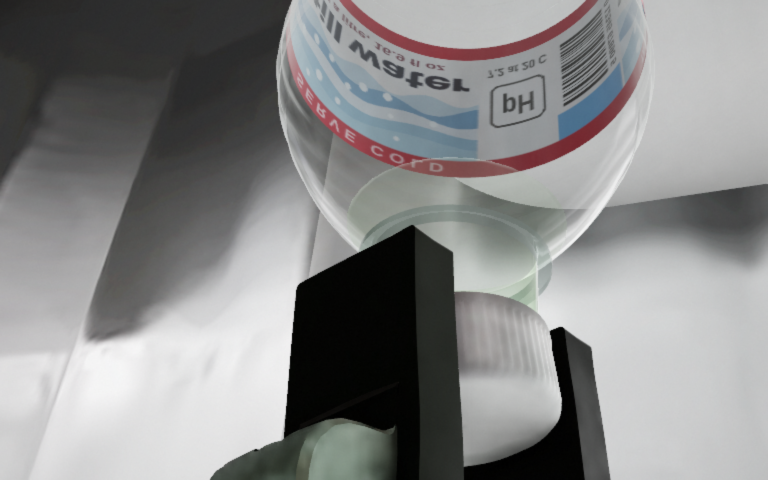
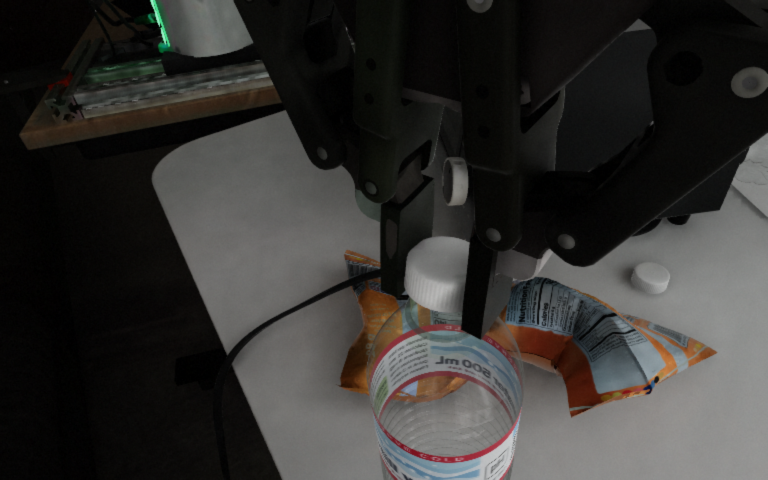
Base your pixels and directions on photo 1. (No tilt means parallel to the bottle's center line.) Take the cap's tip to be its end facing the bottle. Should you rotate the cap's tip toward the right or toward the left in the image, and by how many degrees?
Toward the right, 8°
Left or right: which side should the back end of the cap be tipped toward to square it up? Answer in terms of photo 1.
Left
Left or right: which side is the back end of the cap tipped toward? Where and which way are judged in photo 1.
Right
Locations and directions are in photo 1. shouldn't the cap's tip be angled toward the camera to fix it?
yes
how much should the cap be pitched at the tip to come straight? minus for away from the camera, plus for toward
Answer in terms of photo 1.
+4°
